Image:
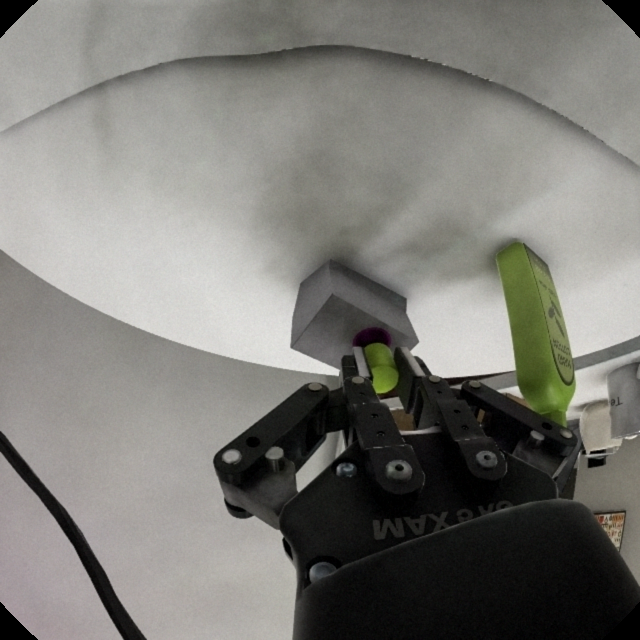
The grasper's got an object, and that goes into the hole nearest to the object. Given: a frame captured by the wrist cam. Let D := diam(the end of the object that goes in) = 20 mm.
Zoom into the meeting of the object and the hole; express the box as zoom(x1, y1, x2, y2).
zoom(320, 310, 420, 410)
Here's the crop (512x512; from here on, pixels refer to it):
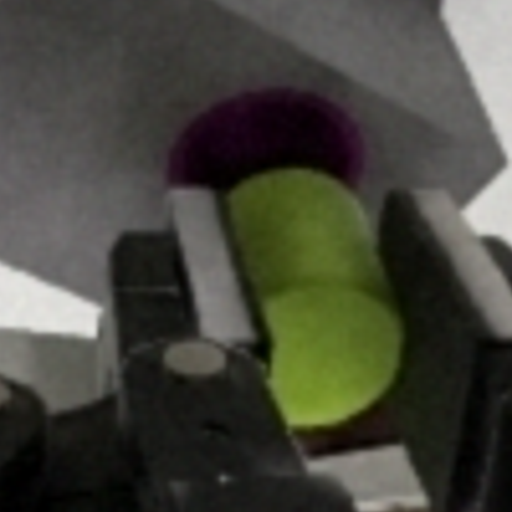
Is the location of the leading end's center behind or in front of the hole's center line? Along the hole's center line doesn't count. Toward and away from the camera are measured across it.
behind
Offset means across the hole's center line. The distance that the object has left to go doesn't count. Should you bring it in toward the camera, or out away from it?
In toward the camera
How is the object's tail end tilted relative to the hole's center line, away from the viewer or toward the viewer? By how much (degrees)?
toward, 11°
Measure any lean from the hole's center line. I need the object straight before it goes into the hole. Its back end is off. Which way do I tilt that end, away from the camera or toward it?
Away from the camera.
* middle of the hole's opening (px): (266, 168)
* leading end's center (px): (284, 239)
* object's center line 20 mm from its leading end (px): (314, 338)
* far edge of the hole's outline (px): (281, 229)
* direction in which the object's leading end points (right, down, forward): [0.00, -0.42, 0.91]
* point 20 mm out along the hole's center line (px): (295, 283)
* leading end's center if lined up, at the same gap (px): (281, 228)
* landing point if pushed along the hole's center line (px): (269, 180)
